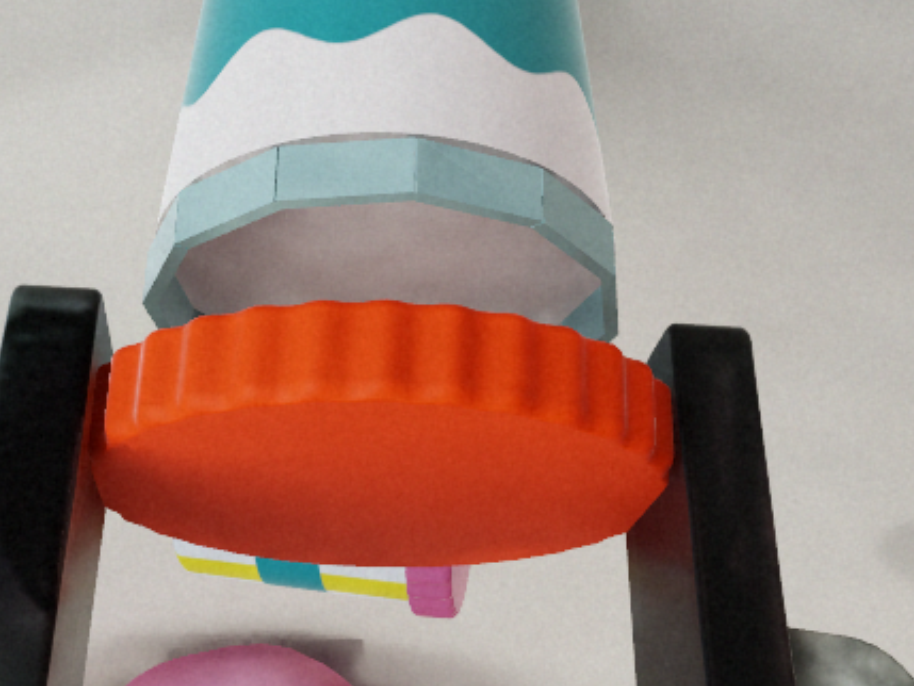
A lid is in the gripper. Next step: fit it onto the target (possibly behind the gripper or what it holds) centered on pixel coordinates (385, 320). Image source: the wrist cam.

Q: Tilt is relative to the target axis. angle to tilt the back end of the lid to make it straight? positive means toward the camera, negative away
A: +5°
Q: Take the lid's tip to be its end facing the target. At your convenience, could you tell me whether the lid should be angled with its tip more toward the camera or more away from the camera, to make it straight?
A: Away
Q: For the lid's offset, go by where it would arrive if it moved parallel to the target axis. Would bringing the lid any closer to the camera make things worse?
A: Yes
